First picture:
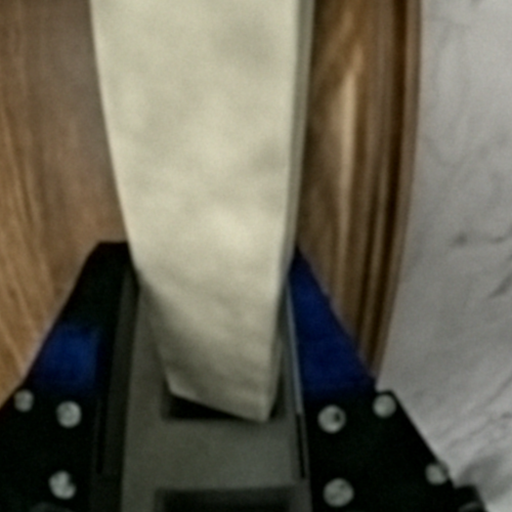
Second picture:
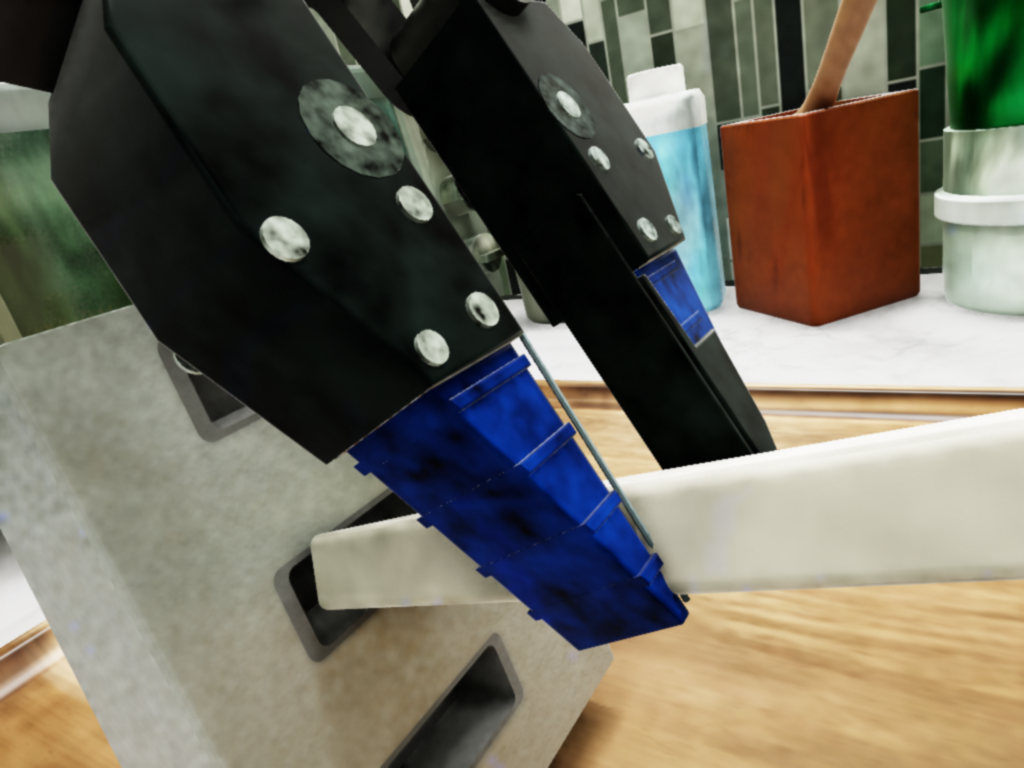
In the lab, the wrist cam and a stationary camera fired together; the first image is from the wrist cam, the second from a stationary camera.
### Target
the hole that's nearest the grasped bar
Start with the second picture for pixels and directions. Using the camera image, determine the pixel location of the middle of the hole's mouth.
(375, 553)
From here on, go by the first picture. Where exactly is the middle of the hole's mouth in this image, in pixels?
(223, 398)
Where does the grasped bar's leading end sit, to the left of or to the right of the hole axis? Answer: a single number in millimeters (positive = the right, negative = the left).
0.2
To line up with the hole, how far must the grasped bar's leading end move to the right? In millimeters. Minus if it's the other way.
-0.2
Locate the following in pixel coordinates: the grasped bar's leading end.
(223, 393)
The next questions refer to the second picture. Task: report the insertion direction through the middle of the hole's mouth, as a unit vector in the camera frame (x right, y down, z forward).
[-0.77, 0.17, 0.61]
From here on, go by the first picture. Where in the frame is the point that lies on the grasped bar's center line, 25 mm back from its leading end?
(218, 352)
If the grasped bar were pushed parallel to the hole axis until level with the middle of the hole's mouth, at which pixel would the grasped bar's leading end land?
(223, 398)
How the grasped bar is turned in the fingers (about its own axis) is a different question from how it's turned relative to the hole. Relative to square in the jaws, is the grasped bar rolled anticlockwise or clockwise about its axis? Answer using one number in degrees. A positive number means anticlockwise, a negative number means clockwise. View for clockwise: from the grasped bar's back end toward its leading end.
-21
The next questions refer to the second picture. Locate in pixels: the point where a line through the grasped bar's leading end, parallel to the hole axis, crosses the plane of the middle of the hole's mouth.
(375, 554)
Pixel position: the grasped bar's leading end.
(386, 554)
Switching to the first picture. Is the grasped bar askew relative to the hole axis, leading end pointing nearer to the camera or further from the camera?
further
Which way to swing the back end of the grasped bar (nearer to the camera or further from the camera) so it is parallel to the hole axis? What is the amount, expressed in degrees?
further, 4 degrees
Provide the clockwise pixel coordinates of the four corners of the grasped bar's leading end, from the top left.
(185, 364), (276, 392), (265, 424), (170, 393)
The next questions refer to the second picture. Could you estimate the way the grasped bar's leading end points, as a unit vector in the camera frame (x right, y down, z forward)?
[-0.74, 0.23, 0.63]
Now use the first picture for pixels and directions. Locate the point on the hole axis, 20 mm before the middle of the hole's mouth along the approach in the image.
(219, 363)
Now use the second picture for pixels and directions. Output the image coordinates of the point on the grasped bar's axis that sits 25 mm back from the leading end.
(492, 541)
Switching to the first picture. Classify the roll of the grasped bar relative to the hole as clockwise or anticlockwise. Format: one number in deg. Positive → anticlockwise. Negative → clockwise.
-22
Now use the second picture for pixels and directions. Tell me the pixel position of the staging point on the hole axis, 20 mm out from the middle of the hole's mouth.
(460, 550)
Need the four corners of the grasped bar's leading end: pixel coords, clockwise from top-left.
(305, 537), (444, 507), (454, 569), (315, 612)
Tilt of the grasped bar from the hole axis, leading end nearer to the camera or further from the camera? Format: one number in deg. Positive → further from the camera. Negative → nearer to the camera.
3
